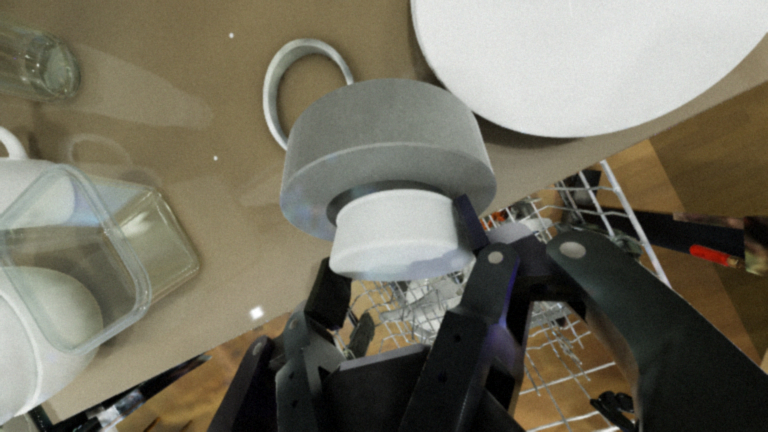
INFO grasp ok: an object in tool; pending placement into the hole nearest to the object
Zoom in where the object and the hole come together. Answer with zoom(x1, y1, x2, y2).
zoom(300, 100, 560, 360)
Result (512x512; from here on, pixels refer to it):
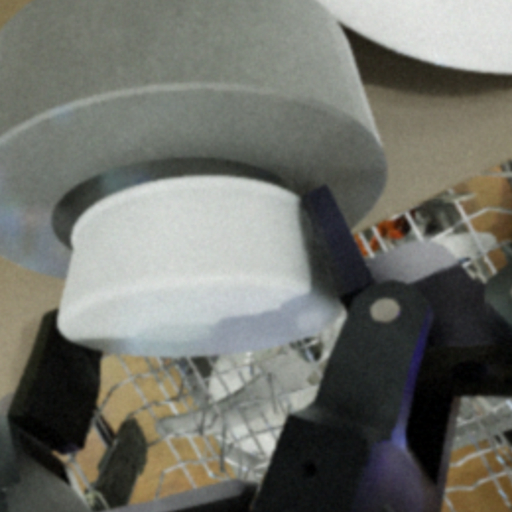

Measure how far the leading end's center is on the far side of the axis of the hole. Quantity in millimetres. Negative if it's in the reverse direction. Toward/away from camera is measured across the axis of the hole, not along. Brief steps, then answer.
Leading end at [192, 234], hole at [174, 226]
Gap along the axis ≈ 5.0 mm
Pushed straight in, it lands at [190, 218]
Its miss has a component of 5.7 px nearer to the camera
Scale that way ≈ 1.46 px/mm
Offset = 5.7 / 1.46 = 3.9 mm
Answer: -3.9

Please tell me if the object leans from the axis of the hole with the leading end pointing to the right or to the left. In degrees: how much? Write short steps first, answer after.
Leading end at [192, 234]
20 mm back along its center line: [196, 300]
If it were straight, that would be at [198, 300]
The difference has a component of 1.9 px to the left
At about 3.67 px/mm, that's 1.9 / 3.67 = 0.5 mm
Its rear end leans asin(0.5 / 20) = 1° that way, so its leading end points to the right
Answer: right, 1 degree
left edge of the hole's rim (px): [56, 236]
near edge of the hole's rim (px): [166, 158]
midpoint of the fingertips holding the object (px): [188, 255]
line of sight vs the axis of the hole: 64 degrees
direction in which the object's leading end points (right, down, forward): [-0.04, -0.89, 0.45]
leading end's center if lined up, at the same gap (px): [176, 241]
